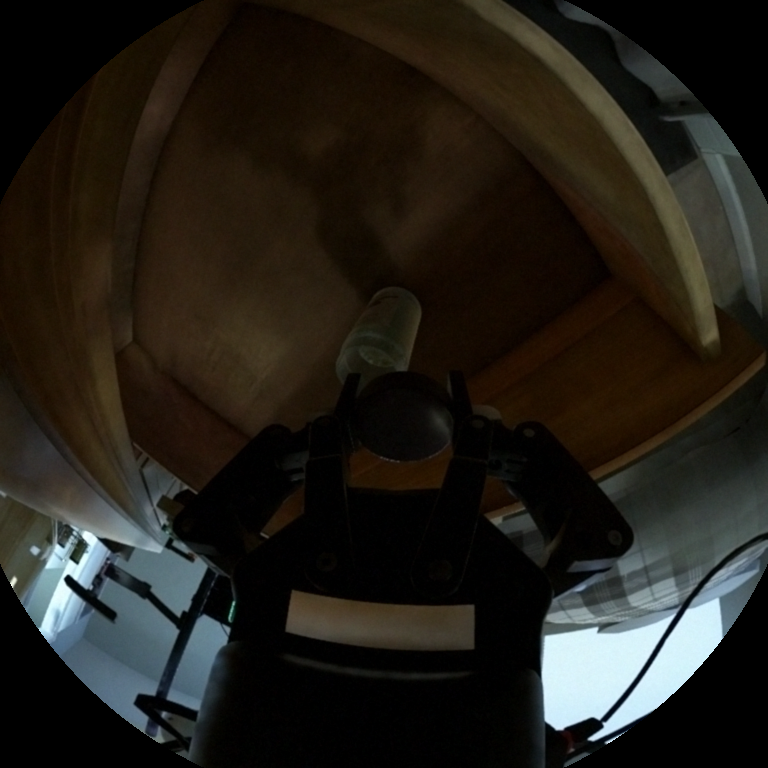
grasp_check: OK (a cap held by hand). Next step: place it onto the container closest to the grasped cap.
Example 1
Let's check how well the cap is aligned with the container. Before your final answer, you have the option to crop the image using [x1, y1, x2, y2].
[290, 270, 600, 580]
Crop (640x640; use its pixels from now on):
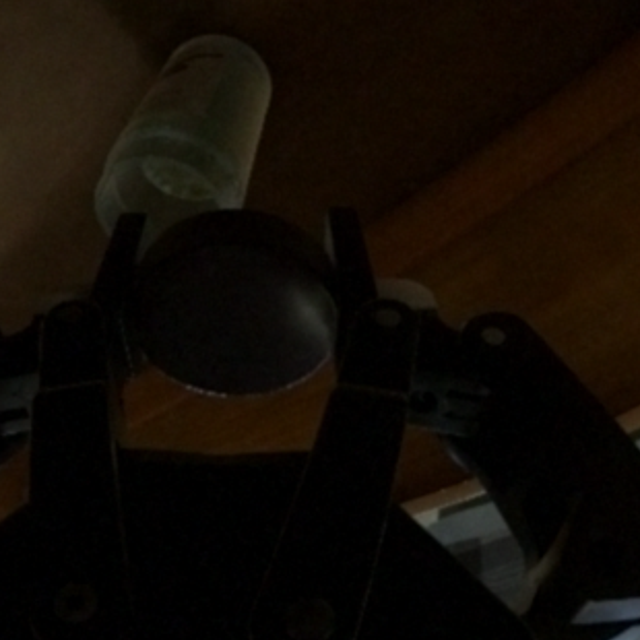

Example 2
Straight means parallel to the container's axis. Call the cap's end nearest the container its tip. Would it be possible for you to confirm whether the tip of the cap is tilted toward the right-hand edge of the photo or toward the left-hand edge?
It is tilted toward the left-hand edge.

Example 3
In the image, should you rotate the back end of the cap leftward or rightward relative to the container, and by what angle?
Leftward, 6°

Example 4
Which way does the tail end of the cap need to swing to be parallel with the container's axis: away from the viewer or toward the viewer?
away

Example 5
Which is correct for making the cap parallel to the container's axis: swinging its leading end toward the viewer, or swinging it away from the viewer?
toward

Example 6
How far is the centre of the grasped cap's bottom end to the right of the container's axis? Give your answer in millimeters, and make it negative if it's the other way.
23.3

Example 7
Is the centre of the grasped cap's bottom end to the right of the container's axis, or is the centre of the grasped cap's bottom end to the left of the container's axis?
right

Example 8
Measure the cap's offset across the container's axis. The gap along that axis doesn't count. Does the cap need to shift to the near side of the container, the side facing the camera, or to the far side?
far

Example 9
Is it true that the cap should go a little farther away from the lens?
Yes

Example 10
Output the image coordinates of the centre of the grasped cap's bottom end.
(236, 291)

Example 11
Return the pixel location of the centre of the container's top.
(160, 215)

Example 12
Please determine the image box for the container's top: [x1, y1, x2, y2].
[94, 156, 230, 267]

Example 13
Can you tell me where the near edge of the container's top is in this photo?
(175, 159)

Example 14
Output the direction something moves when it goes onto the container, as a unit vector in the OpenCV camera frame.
[0.21, -0.63, 0.75]

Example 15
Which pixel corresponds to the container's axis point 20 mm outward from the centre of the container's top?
(140, 264)

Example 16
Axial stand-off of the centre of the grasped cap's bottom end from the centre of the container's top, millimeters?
32.7 mm

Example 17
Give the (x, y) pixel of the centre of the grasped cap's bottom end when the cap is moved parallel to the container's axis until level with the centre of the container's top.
(256, 203)

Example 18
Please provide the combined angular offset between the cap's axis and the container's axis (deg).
8
